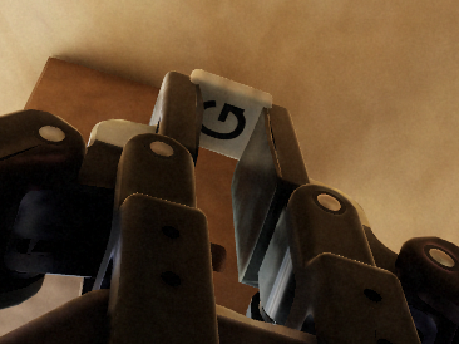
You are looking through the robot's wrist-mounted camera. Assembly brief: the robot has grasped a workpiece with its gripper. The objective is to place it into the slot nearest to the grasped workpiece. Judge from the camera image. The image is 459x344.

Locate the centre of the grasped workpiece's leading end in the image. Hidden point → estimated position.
(207, 144)

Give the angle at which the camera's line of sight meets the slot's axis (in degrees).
46 degrees

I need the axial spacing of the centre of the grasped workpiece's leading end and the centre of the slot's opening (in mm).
25 mm

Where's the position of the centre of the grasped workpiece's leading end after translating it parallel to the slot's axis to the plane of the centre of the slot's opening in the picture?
(178, 227)

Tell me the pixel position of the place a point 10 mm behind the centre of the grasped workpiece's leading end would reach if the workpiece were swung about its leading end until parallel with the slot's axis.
(219, 109)

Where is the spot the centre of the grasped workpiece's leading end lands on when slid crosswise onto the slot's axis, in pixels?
(209, 162)

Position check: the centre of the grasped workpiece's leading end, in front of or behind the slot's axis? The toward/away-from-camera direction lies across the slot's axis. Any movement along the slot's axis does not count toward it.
behind

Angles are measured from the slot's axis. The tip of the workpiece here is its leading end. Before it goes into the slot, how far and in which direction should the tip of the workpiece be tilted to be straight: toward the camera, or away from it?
6° toward the camera

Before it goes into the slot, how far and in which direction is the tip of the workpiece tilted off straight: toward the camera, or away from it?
6° away from the camera

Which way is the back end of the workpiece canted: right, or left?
It's canted right.

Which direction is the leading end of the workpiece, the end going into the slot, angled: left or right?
left
